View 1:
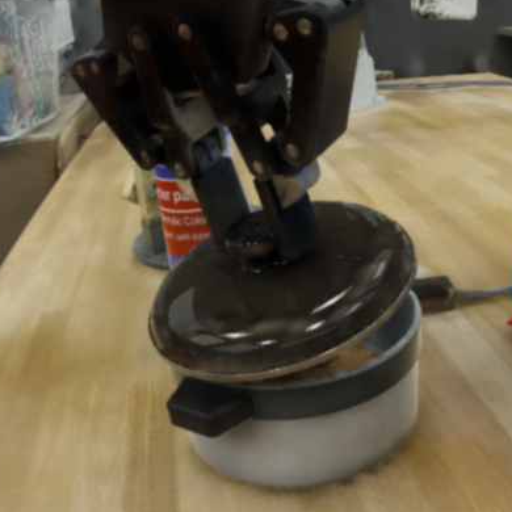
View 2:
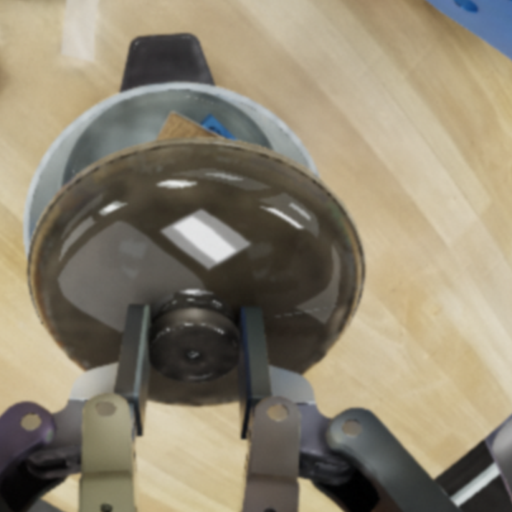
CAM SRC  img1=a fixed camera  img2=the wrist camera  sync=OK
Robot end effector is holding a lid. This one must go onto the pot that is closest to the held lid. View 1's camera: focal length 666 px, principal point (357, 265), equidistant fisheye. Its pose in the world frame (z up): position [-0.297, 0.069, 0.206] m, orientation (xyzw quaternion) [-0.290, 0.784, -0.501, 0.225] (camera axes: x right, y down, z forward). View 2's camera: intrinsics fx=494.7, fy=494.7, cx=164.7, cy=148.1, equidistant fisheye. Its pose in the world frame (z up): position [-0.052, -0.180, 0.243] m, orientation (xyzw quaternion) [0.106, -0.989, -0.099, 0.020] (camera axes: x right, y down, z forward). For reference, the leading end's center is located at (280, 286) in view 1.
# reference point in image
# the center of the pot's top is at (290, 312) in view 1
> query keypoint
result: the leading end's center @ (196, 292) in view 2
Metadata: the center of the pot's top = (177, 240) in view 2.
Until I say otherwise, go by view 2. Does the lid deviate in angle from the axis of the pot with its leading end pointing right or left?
right

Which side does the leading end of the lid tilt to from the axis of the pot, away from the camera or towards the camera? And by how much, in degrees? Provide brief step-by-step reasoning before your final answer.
If it were straight, the lid would be seen about 29° from end-on
It's seen about 41° from end-on
Its rear end leans 41 - 29 = 12° away from the camera, so its leading end points towards the camera
Final answer: 12 degrees towards

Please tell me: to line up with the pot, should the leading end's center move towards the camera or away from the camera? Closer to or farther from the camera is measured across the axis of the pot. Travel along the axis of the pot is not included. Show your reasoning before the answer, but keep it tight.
View 2: leading end at (196, 292), pot at (177, 240)
View 1: leading end at (280, 286), pot at (290, 312)
Let g be the gap along the axis, d the offset away from view 2's camera, and s the offset to the right in view 2
s ≈ 4.6 mm
In view 2 it looks 19.9 mm out along the axis: 0.38 g + 0.92 d - 0.03 s = 19.9
In view 1 it looks 12.0 mm out along the axis: 0.89 g - 0.39 d - 0.23 s = 12.0
Solving: g = 20.5 mm, d = 13.3 mm
Final answer: towards

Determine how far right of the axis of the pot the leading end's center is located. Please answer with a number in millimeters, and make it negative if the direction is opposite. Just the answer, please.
+4.6
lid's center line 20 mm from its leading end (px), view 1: (266, 249)
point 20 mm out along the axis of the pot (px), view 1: (285, 274)
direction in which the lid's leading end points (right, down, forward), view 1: [0.24, 0.82, 0.52]
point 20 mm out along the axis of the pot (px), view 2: (179, 261)
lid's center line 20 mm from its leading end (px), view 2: (195, 330)
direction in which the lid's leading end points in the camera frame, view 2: [0.06, -0.41, 0.91]
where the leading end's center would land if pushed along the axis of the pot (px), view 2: (192, 268)
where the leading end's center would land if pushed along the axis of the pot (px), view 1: (285, 326)

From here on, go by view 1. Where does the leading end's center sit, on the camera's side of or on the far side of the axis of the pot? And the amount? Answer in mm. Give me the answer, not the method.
13.7 mm to the camera's side
